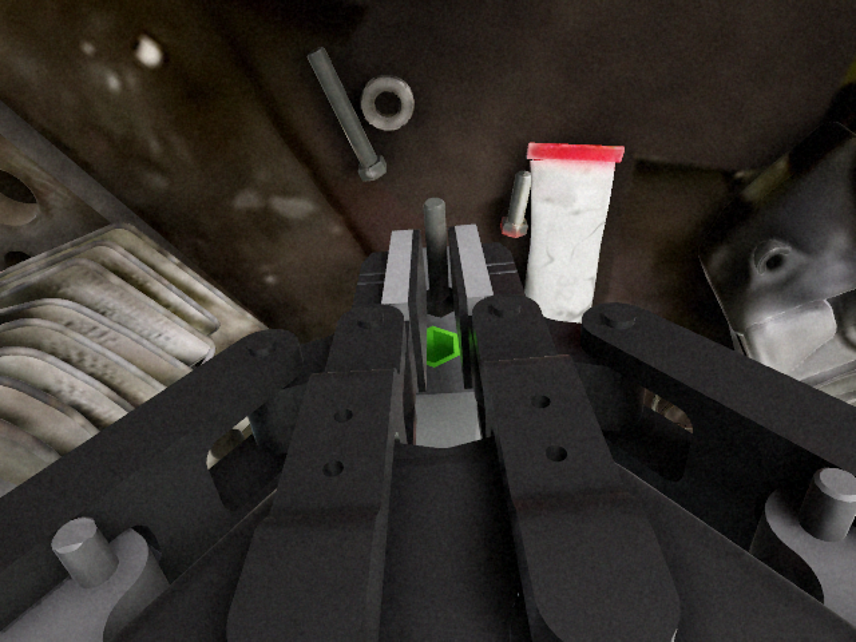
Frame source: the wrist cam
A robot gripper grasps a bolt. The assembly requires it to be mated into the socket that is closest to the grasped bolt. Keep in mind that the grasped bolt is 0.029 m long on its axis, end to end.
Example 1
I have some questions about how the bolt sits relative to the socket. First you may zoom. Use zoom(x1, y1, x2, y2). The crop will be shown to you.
zoom(290, 200, 530, 440)
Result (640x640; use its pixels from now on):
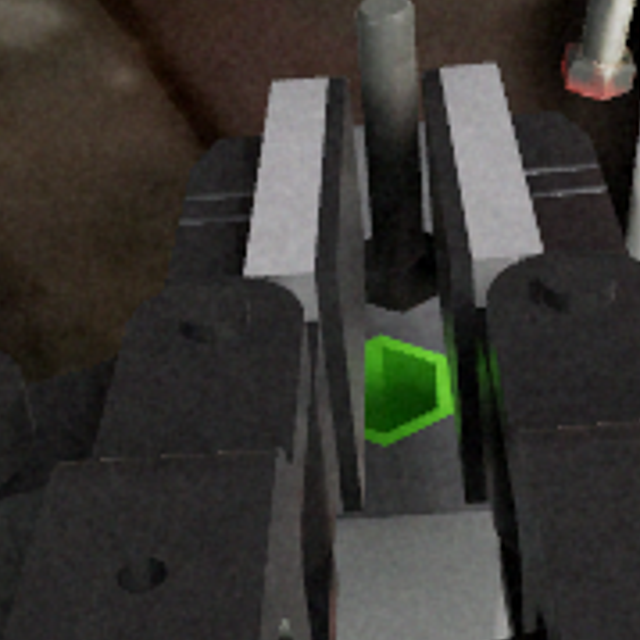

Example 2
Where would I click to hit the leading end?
(401, 287)

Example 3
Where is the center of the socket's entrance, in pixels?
(383, 388)

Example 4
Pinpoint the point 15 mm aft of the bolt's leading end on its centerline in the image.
(391, 154)

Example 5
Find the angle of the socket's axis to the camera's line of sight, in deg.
44°

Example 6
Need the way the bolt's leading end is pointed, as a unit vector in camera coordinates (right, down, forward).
[0.07, 0.79, 0.61]

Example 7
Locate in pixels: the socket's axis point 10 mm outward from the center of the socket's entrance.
(378, 320)

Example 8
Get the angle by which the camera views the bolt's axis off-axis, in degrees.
54°

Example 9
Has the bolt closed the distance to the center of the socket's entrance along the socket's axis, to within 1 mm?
No

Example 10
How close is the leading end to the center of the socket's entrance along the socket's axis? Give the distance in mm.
17.8 mm

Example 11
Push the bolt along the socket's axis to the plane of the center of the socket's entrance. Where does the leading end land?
(408, 413)

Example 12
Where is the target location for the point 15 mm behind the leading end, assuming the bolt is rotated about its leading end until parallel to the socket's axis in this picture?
(394, 164)

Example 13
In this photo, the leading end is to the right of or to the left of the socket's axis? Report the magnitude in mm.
Right, 2.4 mm

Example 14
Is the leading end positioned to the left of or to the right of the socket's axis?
Right

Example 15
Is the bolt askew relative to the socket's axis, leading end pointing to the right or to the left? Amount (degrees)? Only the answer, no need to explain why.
Right, 1°

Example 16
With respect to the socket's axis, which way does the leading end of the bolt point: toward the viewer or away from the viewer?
Toward

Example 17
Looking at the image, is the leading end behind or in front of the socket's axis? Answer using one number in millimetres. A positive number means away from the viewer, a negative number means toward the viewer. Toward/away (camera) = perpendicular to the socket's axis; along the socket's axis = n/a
-3.9
